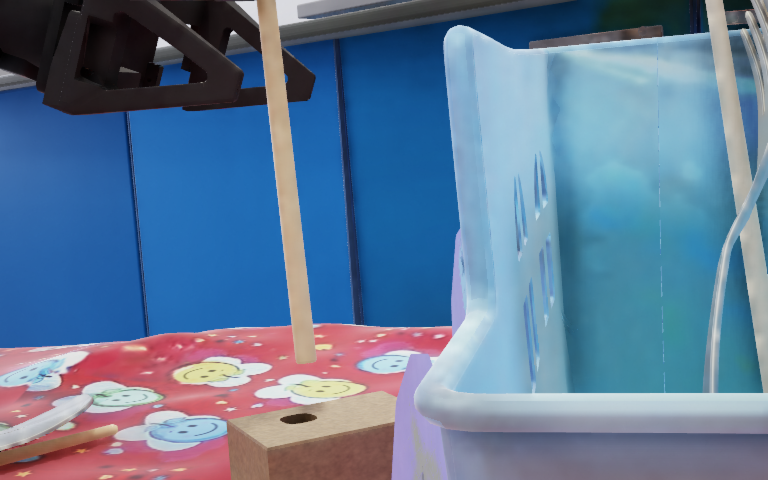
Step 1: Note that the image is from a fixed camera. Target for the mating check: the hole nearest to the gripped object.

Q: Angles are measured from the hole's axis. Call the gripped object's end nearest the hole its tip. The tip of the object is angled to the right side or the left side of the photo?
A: It is angled to the right side.
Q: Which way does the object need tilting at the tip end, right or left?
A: Left
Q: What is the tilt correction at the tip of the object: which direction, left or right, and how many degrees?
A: Left, 2°
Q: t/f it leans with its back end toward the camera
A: false
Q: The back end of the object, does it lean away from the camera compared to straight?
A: Yes
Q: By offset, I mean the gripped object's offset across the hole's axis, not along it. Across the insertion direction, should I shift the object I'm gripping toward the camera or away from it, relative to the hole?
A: I should shift it toward the camera.
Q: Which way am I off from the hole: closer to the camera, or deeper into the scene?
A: Deeper into the scene.
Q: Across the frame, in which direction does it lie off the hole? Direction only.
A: right
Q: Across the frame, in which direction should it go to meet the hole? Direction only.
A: left
